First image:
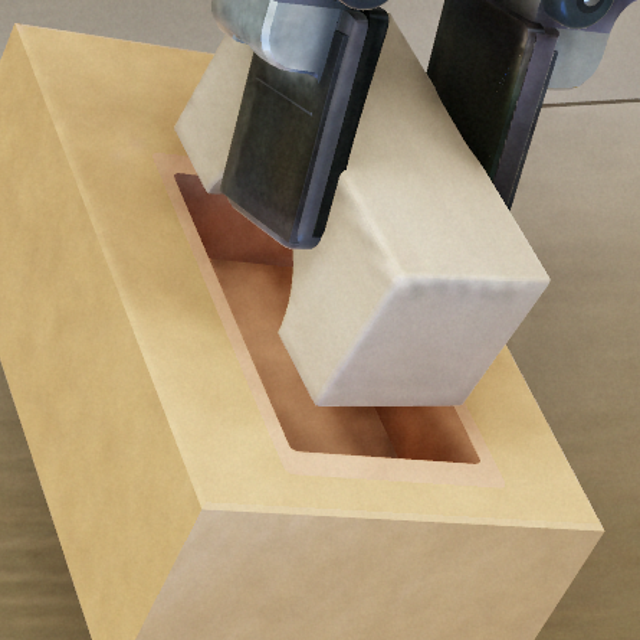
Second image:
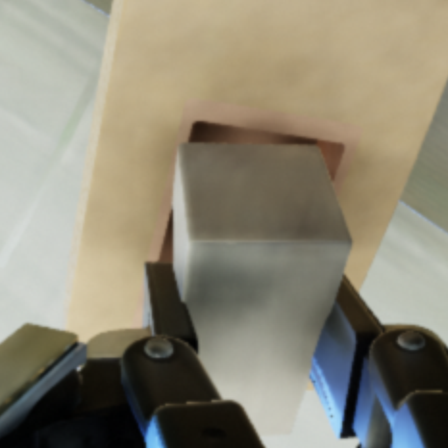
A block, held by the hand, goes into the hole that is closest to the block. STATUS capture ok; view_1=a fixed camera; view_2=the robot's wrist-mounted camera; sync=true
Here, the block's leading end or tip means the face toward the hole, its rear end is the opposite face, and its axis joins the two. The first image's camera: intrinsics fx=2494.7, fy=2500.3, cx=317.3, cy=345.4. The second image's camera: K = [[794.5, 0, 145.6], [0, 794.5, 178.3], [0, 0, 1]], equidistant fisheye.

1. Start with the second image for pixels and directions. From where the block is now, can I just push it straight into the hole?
Not yet. Tilt the block's rear end 5 deg nearer to the camera, pivoting on its leading end. Twist it 8 deg clockwise, as seen from its rear end. Move the block 5.1 mm further from the camera. Then slide it straight in.

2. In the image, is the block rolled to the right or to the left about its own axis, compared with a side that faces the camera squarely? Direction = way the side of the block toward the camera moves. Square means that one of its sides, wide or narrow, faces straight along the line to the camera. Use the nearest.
right

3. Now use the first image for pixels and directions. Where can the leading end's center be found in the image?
(313, 264)

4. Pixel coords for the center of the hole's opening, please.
(321, 313)

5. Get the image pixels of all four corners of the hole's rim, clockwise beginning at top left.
(171, 171), (348, 194), (482, 464), (291, 451)

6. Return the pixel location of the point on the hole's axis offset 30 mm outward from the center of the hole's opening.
(396, 169)

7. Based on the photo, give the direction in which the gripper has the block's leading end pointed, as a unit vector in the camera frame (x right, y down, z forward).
[-0.44, 0.67, 0.60]

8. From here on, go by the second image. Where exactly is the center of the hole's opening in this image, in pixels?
(234, 252)

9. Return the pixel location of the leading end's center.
(231, 253)

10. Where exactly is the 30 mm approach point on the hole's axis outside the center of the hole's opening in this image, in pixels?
(250, 344)

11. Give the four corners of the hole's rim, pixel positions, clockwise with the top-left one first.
(193, 119), (346, 144), (265, 356), (137, 343)

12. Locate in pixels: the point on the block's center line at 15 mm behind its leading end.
(240, 303)

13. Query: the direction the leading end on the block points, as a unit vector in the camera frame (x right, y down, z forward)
[-0.05, -0.62, 0.78]

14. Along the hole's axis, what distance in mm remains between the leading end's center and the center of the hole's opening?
6.2 mm

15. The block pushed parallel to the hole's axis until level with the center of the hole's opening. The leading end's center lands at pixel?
(228, 236)

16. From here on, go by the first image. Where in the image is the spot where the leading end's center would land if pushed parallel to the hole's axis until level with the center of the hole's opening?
(299, 293)

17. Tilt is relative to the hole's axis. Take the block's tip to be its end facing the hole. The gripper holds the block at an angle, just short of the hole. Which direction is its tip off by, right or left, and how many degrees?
Left, 4 degrees

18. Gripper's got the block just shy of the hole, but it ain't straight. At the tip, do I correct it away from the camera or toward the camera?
Toward

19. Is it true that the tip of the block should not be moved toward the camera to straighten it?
No
